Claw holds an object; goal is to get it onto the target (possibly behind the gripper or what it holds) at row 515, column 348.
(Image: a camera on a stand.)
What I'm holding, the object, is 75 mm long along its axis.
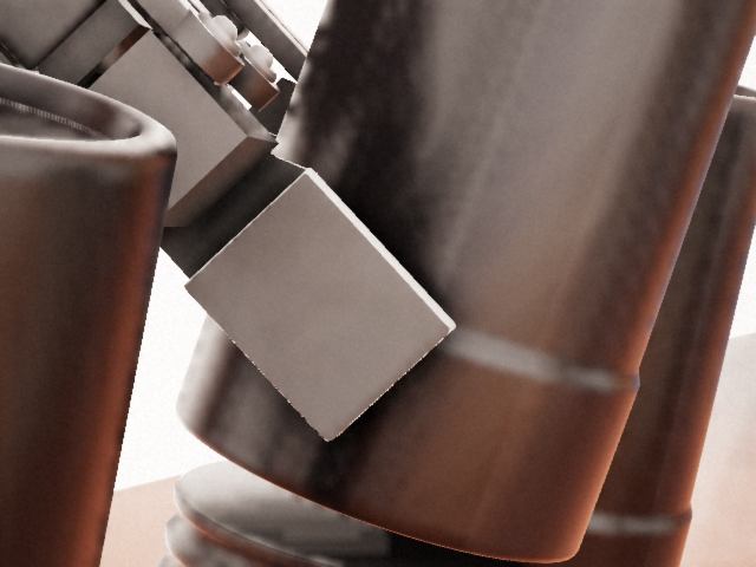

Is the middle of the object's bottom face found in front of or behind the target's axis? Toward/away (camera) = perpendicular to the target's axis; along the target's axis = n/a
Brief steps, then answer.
Bottom at (375, 479), target at (348, 515)
Gap along the axis ≈ 3.8 mm
Pushed straight on, it lands at (367, 514)
Its miss has a component of 5.2 px away from the viewer
Scale that way ≈ 2.73 px/mm
Offset = 5.2 / 2.73 = 1.9 mm
Answer: behind

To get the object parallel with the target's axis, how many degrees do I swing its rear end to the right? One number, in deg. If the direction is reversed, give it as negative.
-7

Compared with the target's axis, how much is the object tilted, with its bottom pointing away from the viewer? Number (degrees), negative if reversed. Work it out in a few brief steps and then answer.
If it were straight, the object would be seen about 75° from end-on
It's seen about 79° from end-on
Its rear end leans 79 - 75 = 4° away from the viewer, so its bottom points toward the viewer
Answer: -4
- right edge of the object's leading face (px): (577, 550)
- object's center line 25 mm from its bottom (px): (459, 247)
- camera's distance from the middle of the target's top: 23.4 cm
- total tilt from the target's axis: 8°
